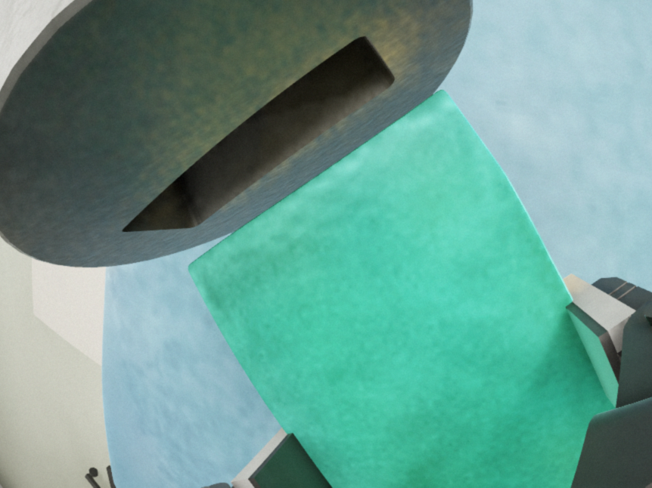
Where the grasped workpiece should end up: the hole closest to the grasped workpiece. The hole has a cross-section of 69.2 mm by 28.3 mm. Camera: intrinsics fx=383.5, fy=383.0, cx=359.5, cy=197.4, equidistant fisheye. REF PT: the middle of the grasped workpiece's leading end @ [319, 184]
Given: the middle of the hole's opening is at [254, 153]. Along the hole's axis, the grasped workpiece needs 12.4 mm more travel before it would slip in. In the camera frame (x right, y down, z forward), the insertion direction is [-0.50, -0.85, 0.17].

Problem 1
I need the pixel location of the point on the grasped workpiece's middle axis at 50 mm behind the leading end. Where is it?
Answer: [433, 375]
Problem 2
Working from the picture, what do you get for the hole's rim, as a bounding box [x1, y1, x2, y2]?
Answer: [119, 31, 398, 232]
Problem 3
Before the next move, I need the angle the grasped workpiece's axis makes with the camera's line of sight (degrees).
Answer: 76 deg
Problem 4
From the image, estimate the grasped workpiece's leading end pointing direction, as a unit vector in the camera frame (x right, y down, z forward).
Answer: [-0.51, -0.85, 0.16]
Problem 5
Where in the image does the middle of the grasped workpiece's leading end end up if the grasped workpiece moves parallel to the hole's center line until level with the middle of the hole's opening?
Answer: [294, 140]
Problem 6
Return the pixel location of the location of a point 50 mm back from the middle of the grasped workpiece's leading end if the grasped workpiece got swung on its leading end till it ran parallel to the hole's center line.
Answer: [431, 377]
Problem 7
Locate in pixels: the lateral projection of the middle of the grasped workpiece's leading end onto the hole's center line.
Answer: [279, 201]
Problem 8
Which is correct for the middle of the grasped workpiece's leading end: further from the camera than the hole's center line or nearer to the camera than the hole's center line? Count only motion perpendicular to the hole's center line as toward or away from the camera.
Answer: Further
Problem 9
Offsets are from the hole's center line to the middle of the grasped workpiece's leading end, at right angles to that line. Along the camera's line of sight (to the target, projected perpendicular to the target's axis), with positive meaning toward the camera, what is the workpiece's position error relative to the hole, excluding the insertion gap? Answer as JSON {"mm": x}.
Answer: {"mm": -4.1}
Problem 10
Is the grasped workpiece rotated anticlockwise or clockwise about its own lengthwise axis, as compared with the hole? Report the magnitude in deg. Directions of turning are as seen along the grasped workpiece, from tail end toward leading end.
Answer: Clockwise, 1 deg
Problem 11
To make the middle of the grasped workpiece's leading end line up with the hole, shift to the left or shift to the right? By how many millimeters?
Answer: Left, 9.6 mm
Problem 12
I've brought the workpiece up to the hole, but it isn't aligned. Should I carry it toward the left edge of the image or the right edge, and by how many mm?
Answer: The left edge, 9.6 mm
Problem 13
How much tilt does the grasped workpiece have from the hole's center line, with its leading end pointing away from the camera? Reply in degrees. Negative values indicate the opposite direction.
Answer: -1
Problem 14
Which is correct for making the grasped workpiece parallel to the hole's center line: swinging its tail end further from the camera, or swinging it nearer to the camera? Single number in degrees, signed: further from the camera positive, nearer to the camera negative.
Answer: -1
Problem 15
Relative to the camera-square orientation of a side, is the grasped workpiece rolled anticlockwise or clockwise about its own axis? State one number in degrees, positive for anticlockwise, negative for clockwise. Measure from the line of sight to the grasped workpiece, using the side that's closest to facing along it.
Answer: 16
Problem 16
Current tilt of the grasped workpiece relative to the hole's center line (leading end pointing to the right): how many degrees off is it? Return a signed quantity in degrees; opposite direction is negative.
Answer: -1
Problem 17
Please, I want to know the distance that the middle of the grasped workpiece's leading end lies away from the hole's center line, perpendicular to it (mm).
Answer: 10.4 mm
